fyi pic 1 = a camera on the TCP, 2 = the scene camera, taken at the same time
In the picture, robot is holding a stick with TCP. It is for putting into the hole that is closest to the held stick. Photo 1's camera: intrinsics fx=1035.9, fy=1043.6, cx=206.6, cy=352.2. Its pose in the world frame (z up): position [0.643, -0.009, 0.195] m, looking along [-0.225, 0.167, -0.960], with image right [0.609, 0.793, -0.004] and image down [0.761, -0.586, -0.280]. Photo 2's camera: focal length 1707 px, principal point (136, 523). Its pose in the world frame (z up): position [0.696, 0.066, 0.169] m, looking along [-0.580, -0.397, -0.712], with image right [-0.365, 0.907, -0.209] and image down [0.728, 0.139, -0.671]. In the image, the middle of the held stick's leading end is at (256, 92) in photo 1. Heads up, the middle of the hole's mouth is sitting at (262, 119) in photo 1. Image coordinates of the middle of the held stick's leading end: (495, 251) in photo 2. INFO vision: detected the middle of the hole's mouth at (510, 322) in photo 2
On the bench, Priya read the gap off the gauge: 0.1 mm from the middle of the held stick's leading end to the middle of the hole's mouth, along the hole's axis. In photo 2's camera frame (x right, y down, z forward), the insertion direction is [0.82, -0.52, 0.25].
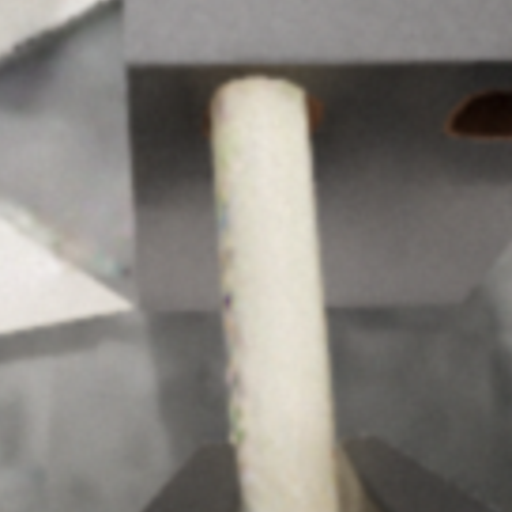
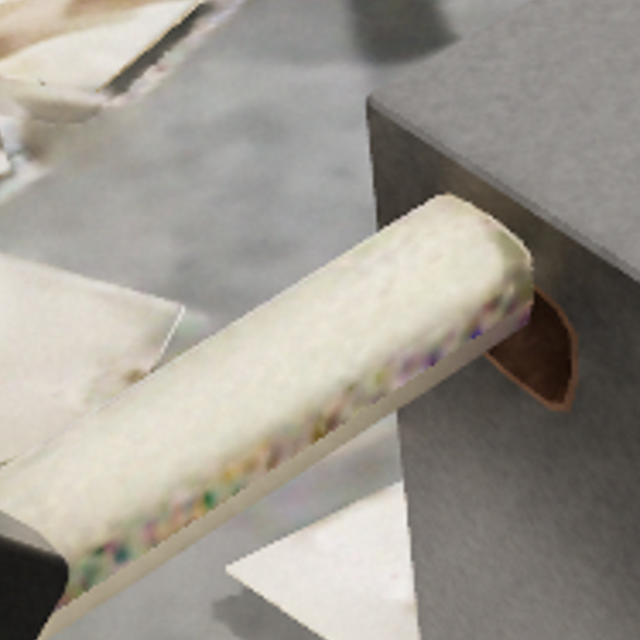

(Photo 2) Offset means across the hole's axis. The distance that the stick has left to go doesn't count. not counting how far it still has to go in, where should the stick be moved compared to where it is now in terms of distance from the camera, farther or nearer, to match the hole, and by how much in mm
farther, 4.2 mm
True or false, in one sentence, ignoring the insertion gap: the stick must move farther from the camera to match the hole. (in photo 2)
True, it must move farther from the camera.
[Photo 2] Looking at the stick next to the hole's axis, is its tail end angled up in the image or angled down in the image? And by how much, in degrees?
1 degree down
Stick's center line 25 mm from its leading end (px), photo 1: (270, 287)
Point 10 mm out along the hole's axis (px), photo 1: (266, 191)
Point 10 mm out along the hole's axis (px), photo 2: (412, 385)
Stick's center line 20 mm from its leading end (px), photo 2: (291, 381)
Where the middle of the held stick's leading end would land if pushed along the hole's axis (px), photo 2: (496, 250)
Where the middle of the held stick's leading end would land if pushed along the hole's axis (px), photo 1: (256, 92)
